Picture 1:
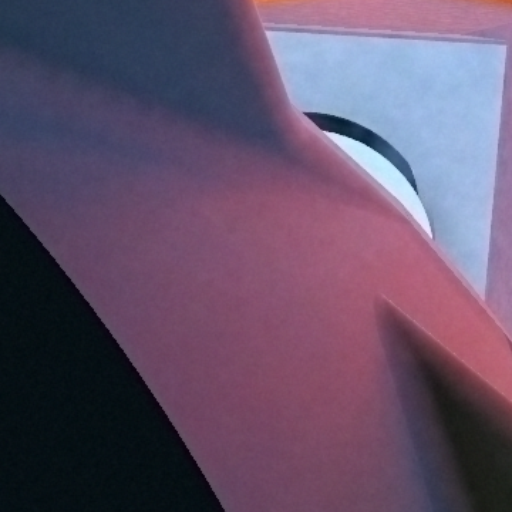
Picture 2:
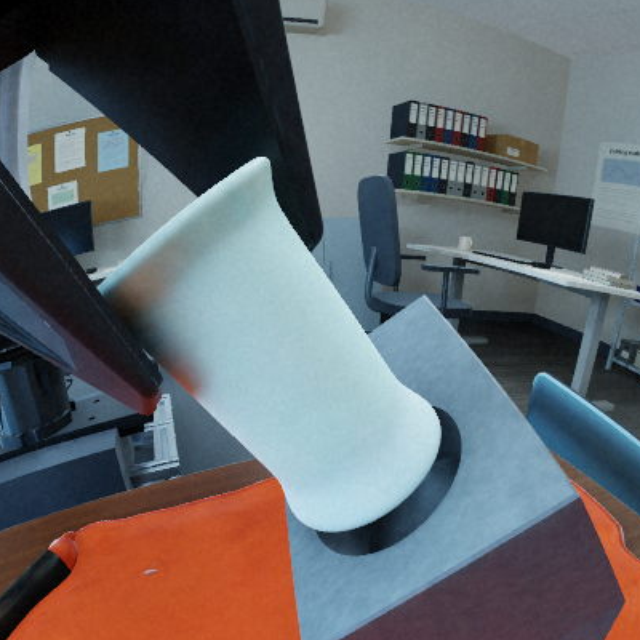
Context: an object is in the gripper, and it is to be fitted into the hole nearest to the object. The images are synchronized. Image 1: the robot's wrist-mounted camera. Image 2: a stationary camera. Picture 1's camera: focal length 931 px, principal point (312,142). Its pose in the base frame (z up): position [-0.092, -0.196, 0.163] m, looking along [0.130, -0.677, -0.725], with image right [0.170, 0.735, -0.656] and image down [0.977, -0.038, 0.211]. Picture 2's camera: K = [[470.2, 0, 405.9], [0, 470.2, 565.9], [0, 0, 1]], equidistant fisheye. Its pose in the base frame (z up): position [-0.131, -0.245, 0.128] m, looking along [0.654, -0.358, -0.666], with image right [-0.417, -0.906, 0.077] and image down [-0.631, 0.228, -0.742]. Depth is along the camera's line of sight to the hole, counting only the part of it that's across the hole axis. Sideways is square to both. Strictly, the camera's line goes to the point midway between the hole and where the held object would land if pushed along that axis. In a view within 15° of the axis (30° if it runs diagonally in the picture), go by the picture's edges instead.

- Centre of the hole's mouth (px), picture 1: (303,242)
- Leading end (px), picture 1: (306,254)
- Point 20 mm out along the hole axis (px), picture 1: (299,290)
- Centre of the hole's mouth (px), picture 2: (380,474)
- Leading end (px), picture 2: (363,460)
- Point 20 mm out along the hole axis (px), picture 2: (304,404)
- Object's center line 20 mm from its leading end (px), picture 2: (294,378)
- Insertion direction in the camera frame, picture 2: [0.54, 0.41, 0.74]
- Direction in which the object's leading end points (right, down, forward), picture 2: [0.44, 0.46, 0.77]
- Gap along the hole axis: 5 mm
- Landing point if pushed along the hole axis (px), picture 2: (378,474)
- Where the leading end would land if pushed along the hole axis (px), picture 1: (307,244)

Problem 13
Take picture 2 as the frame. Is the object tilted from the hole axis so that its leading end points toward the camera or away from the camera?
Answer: Away

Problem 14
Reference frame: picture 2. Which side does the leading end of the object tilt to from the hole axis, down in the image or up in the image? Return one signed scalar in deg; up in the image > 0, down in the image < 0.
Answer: -6

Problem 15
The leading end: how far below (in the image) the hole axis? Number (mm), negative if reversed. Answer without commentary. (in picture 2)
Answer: 0

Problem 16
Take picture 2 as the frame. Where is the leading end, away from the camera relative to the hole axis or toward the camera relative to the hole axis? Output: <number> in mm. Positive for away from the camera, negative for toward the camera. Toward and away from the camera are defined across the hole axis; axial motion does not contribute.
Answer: 0
